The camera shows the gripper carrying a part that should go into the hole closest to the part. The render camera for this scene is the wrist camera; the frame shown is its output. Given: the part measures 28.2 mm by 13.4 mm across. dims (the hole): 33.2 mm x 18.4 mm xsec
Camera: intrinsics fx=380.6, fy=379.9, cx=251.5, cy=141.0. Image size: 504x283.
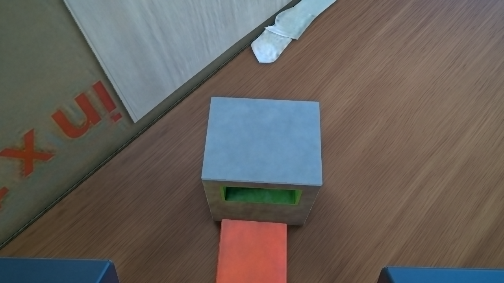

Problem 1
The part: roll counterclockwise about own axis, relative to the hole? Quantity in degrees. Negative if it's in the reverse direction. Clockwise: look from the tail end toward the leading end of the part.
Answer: -3.7
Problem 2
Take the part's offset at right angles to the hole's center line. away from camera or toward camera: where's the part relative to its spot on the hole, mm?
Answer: away from camera, 3.0 mm
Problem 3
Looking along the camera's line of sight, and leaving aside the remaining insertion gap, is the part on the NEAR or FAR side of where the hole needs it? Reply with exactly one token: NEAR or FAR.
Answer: FAR
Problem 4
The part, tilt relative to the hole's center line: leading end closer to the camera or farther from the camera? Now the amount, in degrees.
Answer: 0.9° farther
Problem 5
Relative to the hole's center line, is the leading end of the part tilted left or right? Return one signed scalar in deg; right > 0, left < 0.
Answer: -0.1
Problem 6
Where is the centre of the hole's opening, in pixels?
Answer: (260, 195)
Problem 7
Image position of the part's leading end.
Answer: (253, 225)
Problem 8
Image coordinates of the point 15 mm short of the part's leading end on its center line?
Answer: (251, 259)
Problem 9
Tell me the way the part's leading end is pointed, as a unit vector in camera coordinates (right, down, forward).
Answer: [0.05, -0.87, 0.49]
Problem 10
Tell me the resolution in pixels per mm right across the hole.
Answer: 2.2
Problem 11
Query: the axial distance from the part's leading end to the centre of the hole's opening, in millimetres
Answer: 13.1
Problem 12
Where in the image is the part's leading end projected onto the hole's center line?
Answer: (259, 223)
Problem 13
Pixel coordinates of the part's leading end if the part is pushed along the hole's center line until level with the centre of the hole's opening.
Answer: (254, 197)
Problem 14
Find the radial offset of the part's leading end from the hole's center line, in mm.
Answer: 3.9
